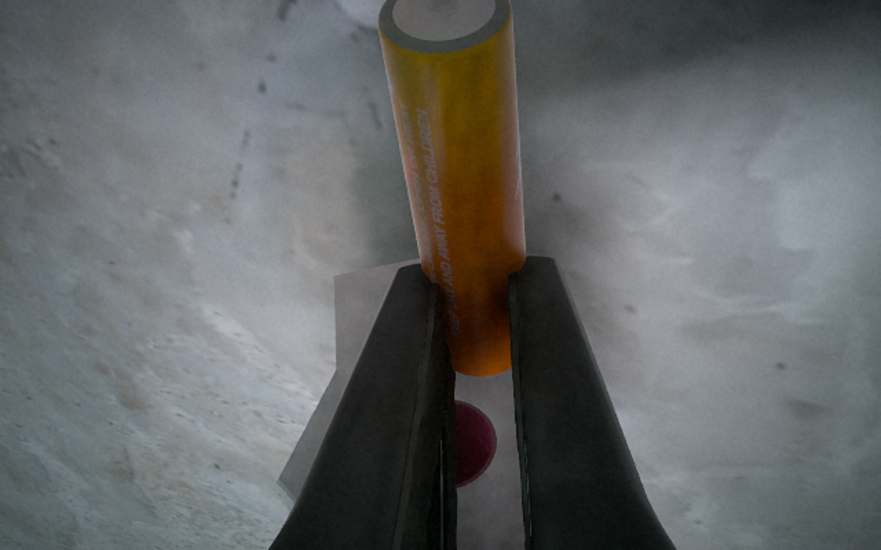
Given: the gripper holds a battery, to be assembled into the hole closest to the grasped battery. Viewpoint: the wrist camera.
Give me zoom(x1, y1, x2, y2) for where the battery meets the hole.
zoom(230, 40, 740, 550)
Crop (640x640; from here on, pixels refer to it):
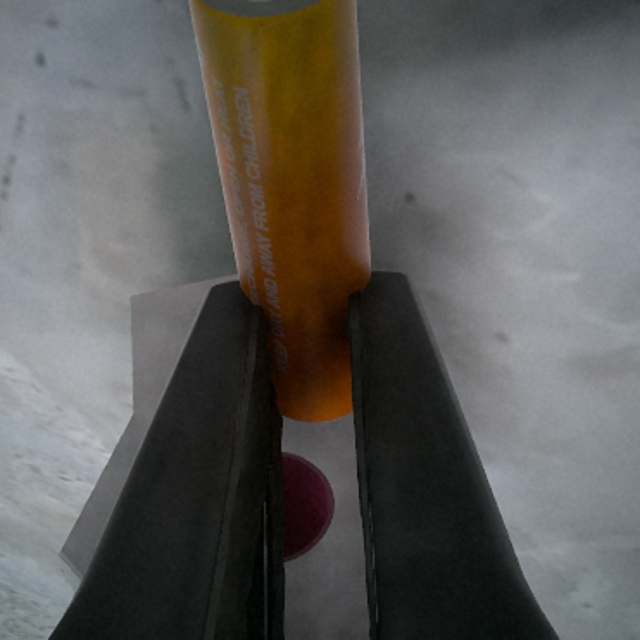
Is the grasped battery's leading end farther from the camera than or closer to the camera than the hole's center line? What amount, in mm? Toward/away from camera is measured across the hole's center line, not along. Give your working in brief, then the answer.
Leading end at [318, 384], hole at [265, 506]
Gap along the axis ≈ 12.0 mm
Pushed straight in, it lands at [328, 466]
Its miss has a component of 29.8 px farther from the camera
Scale that way ≈ 8.8 px/mm
Offset = 29.8 / 8.8 = 3.4 mm
=> Farther, 3.4 mm
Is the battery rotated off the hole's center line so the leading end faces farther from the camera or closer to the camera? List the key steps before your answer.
Leading end at [318, 384]
30 mm back along its center line: [288, 132]
If it were straight, that would be at [283, 110]
The difference has a component of 21.6 px closer to the camera
At about 8.87 px/mm, that's 21.6 / 8.87 = 2.4 mm
Its rear end leans asin(2.4 / 30) = 5° that way, so its leading end points farther from the camera
=> Farther
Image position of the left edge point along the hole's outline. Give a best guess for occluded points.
[203, 516]
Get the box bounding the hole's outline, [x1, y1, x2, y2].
[203, 455, 329, 561]
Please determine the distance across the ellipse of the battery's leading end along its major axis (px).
115 px
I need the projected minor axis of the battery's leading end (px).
93 px
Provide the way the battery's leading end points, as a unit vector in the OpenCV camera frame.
[0.10, 0.63, 0.77]
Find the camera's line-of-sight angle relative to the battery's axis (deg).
36 degrees
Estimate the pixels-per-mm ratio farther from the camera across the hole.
9.0
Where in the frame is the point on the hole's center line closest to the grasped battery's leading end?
[250, 426]
